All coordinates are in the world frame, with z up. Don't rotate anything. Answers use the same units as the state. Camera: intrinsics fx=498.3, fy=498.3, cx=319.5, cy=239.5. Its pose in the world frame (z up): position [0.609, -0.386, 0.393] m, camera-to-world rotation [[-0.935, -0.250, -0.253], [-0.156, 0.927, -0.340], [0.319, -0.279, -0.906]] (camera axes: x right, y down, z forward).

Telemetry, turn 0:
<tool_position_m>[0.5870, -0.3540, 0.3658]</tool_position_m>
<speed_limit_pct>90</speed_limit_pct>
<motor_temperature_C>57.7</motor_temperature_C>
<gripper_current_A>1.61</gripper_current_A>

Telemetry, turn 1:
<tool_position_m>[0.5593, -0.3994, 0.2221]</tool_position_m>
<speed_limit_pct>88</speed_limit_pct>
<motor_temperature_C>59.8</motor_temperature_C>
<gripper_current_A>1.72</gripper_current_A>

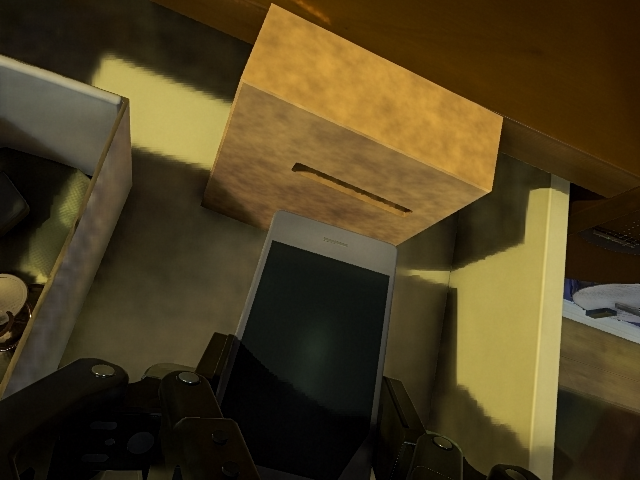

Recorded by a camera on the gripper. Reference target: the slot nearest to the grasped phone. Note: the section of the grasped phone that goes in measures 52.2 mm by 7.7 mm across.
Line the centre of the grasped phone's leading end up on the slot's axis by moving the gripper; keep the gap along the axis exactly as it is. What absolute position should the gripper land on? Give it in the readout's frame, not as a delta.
[0.5585, -0.3993, 0.2267]
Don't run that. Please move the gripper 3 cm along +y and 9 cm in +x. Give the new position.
[0.6493, -0.3694, 0.2221]
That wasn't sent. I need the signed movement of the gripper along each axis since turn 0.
[-0.0277, -0.0454, -0.1437]
